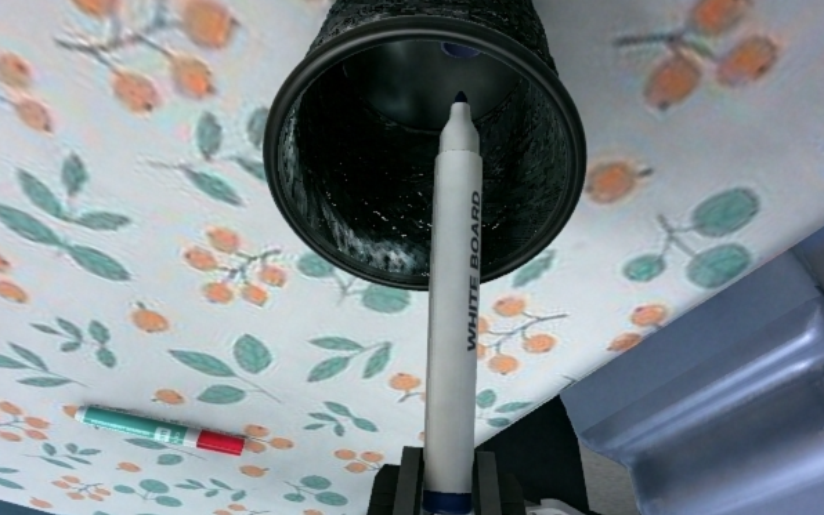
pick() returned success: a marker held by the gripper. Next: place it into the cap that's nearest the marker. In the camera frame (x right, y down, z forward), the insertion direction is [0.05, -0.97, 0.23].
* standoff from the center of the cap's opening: 20.4 mm
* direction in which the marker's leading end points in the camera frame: [0.06, -0.96, 0.28]
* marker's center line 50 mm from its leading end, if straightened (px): [456, 231]
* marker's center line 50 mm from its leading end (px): [456, 228]
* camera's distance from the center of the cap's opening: 20.9 cm
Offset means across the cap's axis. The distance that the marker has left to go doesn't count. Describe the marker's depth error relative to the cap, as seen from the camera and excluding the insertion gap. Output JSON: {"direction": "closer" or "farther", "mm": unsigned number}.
{"direction": "closer", "mm": 2.8}
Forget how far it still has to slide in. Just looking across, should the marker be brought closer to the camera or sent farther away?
farther away
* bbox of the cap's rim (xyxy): [444, 32, 482, 56]
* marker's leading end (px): [461, 92]
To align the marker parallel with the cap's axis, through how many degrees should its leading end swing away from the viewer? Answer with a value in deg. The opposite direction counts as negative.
-3.3
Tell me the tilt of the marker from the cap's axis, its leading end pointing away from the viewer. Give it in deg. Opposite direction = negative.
3.3
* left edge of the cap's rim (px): [443, 45]
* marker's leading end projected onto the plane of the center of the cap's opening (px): [462, 40]
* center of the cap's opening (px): [463, 45]
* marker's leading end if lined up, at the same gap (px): [461, 96]
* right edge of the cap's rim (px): [482, 44]
